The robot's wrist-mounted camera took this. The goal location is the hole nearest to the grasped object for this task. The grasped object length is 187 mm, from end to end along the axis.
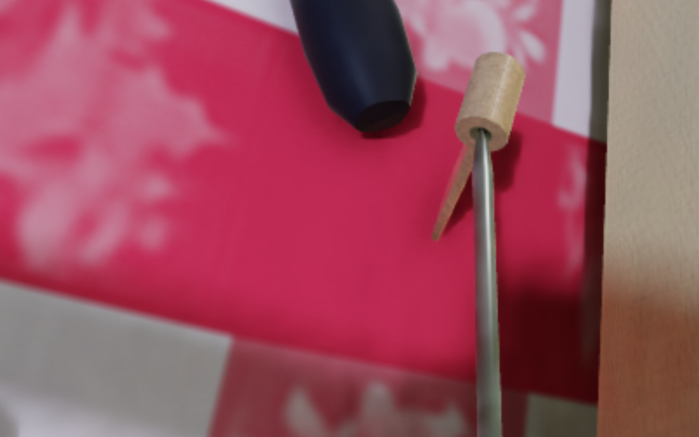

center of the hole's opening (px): (480, 134)
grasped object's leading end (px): (481, 130)
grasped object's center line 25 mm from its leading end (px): (484, 222)
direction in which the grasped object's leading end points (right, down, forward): [-0.02, -0.90, 0.43]
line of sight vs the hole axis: 53°
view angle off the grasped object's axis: 52°
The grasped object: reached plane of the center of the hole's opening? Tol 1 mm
yes
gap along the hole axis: 0.2 mm
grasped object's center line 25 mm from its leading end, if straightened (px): (455, 220)
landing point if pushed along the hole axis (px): (481, 129)
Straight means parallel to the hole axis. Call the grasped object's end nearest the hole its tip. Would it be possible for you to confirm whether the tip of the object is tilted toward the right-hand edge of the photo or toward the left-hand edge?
It is tilted toward the left-hand edge.
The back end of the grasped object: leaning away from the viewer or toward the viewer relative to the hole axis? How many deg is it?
3° toward
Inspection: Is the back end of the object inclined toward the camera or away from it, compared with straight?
The back end is inclined 3° toward the camera.
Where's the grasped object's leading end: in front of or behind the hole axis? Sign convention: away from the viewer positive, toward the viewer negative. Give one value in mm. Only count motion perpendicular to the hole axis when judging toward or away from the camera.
-1.9
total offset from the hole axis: 1.9 mm
